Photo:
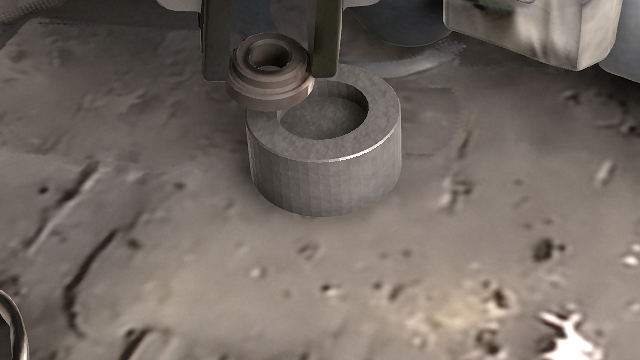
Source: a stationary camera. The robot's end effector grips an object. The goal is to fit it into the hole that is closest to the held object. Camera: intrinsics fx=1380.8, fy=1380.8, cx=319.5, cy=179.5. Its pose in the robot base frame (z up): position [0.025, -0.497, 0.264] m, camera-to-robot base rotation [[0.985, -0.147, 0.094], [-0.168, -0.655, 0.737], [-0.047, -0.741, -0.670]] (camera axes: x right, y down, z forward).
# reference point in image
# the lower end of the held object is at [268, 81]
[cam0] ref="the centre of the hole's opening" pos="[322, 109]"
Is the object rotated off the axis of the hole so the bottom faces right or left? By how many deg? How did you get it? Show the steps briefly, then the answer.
Bottom at [268, 81]
10 mm back along its center line: [269, 54]
If it were straight, that would be at [266, 52]
The difference has a component of 3.4 px right
At about 3.69 px/mm, that's 3.4 / 3.69 = 0.9 mm
Its back end leans asin(0.9 / 10) = 5° that way, so its bottom points left
So: Left, 5 degrees
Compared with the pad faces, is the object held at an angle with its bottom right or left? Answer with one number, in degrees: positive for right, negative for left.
0
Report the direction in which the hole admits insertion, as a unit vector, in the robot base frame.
[0.00, 0.00, -1.00]
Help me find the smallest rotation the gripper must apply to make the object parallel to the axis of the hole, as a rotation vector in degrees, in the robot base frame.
[-6, -5, 0]
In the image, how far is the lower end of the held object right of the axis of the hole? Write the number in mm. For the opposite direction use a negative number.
-14.3
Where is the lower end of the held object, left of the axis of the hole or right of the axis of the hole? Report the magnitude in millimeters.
Left, 14.3 mm
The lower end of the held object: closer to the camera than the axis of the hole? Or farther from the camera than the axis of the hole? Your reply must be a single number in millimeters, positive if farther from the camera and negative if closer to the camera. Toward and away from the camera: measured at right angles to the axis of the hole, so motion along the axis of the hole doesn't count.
+2.7
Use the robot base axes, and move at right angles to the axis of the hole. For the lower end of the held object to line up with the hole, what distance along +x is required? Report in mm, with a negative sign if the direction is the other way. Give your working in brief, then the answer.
Move right ≈ 14.3 mm, along [0.99, -0.11, 0.00]
Move farther from the camera ≈ -2.7 mm, along [0.11, 0.99, 0.00]
x: 14.3 × 0.99 + -2.7 × 0.11 = 13.9 mm
So: +13.9
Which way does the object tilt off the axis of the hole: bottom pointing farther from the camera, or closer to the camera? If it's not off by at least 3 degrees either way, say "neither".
Farther
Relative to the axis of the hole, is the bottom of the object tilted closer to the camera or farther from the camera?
Farther
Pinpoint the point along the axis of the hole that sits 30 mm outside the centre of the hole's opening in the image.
[317, 21]
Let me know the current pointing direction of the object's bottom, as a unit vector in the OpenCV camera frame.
[-0.05, 0.68, 0.73]
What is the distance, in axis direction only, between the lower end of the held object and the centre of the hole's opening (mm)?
9.1 mm
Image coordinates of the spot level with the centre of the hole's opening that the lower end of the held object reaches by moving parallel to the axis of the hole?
[271, 107]
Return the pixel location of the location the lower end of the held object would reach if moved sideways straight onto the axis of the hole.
[321, 83]
